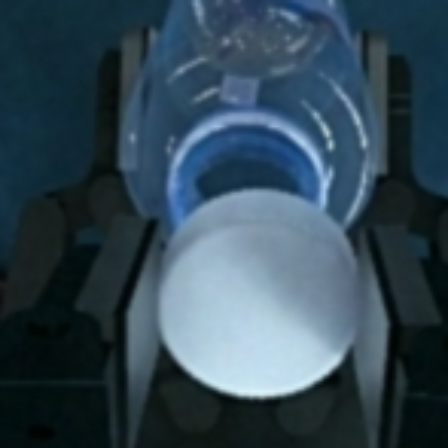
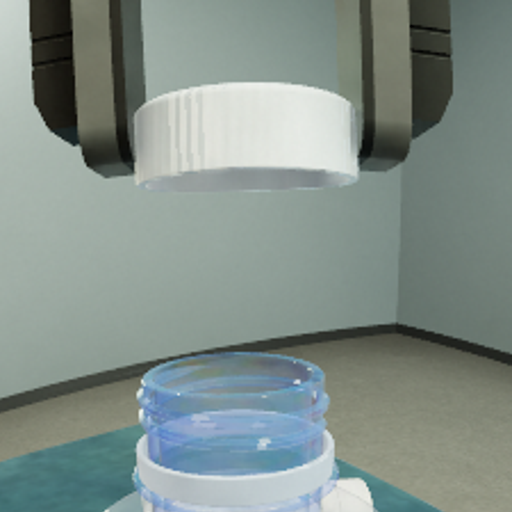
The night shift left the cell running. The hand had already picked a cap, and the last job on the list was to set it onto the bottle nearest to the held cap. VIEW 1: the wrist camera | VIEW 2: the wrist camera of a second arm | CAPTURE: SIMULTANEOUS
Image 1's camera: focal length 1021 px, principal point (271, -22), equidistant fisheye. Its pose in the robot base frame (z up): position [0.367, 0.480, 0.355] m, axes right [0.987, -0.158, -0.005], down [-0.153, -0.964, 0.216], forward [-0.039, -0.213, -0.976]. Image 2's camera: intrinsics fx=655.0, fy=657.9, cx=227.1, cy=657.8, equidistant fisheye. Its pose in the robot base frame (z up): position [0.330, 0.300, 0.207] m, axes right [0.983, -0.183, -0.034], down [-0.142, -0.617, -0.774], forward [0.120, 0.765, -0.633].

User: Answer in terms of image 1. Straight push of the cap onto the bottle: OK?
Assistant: No. Tilt the cap's back end 4 degrees farther from the camera, pivoting on its leading end. Move the cap 3 mm left and 3 mm farther from the camera. Then slide it straight on.
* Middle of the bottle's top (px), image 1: (245, 217)
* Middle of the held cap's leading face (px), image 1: (259, 280)
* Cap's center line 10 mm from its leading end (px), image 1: (258, 307)
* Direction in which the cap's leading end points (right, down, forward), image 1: [0.01, -0.14, 0.99]
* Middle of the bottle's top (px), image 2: (232, 371)
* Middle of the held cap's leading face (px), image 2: (247, 181)
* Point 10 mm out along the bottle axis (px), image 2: (230, 307)
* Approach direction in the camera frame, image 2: [0.03, 0.77, 0.63]
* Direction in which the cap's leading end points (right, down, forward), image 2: [0.04, 0.82, 0.57]
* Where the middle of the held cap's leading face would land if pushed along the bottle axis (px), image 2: (252, 366)
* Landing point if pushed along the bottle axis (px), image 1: (261, 203)
